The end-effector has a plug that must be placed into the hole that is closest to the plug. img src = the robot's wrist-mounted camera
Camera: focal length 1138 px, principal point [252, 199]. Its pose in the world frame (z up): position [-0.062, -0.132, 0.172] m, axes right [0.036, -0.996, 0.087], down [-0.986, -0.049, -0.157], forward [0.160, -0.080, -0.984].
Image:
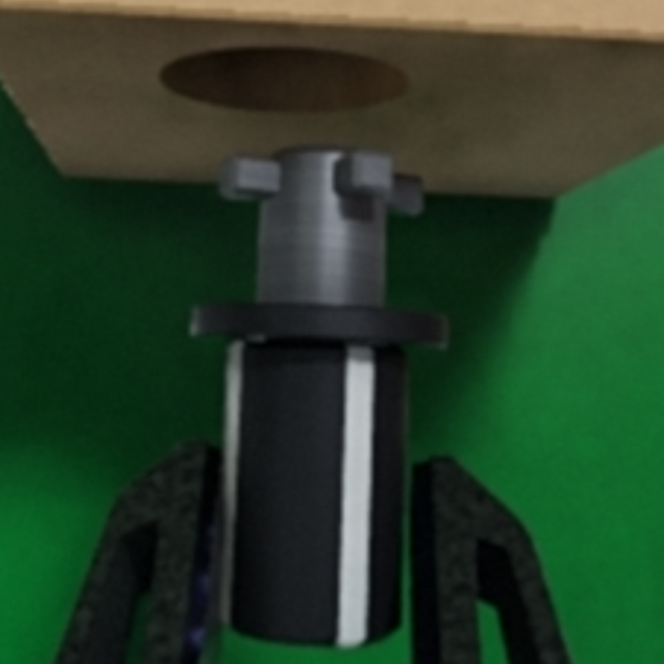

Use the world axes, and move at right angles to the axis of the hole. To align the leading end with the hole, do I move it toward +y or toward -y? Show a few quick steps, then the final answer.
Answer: Move to the right ≈ -4.2 mm, along [0.00, -0.99, 0.12]
Move away from the viewer ≈ -0.1 mm, along [0.00, -0.12, -0.99]
y: -4.2 × -0.99 + -0.1 × -0.12 = 4.2 mm
Final answer: +y
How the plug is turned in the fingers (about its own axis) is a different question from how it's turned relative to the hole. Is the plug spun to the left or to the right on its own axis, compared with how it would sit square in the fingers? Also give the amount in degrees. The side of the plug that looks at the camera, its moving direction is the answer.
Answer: Left, 16°
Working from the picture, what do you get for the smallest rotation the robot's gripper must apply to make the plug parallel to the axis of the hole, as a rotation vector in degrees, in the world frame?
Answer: [0, 0, 0]
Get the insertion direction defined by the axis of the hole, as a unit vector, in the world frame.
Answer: [1.00, 0.00, 0.00]
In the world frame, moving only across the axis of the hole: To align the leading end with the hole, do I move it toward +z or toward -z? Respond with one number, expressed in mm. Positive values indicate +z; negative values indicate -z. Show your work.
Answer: Move to the right ≈ -4.2 mm, along [0.00, -0.99, 0.12]
Move away from the viewer ≈ -0.1 mm, along [0.00, -0.12, -0.99]
z: -4.2 × 0.12 + -0.1 × -0.99 = -0.4 mm
Final answer: -0.4
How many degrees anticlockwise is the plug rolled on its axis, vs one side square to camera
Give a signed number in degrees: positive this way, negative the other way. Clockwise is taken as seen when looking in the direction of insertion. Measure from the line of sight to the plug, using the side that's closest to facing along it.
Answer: 19
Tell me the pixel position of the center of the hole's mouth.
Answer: [284, 83]
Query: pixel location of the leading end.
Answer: [324, 155]
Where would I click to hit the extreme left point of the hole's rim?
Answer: [159, 80]
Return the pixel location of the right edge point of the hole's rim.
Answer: [410, 86]
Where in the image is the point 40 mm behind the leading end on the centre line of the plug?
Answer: [310, 582]
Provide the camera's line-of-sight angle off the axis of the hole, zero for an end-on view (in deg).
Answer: 75°
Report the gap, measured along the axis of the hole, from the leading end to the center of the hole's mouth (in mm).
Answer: 7.1 mm
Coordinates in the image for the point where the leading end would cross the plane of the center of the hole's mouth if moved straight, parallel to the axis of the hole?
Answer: [326, 84]
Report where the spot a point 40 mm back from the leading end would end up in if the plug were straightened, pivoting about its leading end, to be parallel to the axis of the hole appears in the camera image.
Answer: [313, 583]
